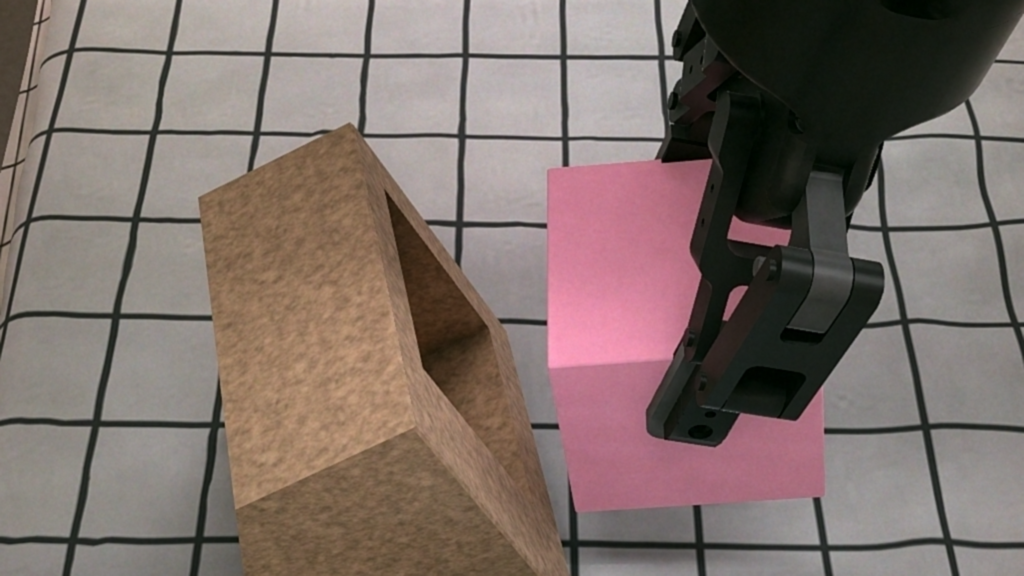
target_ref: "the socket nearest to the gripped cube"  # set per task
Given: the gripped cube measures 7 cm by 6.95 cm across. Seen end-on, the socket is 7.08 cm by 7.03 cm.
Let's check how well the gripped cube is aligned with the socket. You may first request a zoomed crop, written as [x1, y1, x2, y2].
[310, 6, 880, 576]
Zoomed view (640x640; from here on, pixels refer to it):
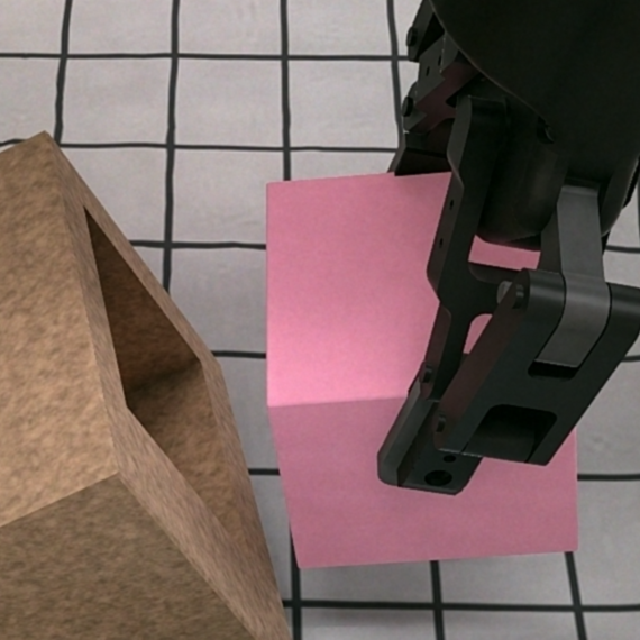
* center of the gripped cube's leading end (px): (282, 377)
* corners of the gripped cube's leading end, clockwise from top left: (265, 181), (295, 353), (298, 570), (266, 405)
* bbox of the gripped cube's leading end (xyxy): [265, 181, 298, 570]
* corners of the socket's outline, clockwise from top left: (82, 203), (200, 361), (250, 560), (126, 406)
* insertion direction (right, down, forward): [-0.89, 0.42, 0.18]
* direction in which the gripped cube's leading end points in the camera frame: [-0.99, 0.07, 0.11]
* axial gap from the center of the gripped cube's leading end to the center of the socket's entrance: 27.5 mm
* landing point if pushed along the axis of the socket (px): (184, 422)
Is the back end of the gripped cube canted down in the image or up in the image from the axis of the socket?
down
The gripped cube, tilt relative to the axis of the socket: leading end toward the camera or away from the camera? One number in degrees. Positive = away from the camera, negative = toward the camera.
-5
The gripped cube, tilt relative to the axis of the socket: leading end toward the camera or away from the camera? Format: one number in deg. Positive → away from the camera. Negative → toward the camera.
-5
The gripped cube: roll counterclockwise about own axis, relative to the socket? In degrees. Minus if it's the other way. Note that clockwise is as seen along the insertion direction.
2
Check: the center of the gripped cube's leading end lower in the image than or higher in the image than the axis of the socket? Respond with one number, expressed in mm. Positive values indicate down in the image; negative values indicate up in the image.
11.1
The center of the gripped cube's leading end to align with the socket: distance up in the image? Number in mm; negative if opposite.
11.1
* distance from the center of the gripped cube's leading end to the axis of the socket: 11.2 mm
